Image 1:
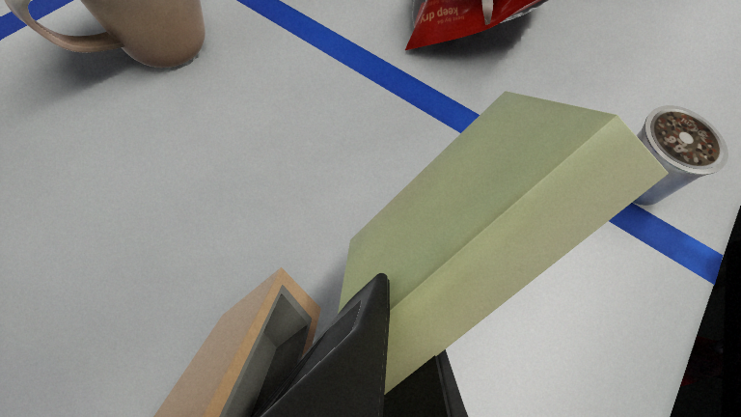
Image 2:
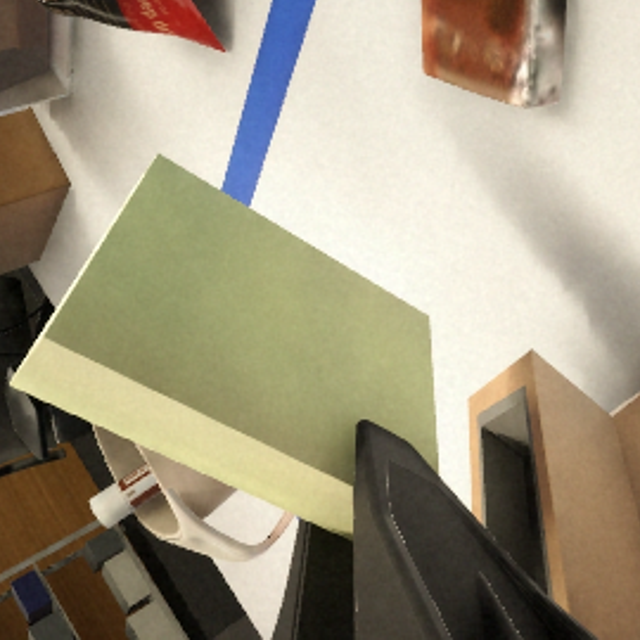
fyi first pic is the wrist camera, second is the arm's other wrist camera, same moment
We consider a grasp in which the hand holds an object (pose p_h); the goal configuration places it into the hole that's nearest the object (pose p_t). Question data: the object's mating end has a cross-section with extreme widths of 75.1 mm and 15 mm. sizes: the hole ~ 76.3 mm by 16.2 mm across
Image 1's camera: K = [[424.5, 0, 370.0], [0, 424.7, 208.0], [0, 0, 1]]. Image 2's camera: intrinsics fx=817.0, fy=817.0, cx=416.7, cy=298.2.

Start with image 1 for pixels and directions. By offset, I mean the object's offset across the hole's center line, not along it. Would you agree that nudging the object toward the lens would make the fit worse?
No
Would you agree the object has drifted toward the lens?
No
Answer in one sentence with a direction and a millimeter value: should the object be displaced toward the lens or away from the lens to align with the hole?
It should be displaced 5.4 mm toward the lens.
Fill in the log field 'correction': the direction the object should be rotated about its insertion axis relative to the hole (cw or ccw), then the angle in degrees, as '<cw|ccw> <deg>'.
cw 2
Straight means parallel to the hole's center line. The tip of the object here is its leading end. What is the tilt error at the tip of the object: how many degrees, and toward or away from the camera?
4° away from the camera
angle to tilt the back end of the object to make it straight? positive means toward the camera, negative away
-4°
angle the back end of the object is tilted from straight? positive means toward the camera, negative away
+4°
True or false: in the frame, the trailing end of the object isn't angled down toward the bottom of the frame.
True
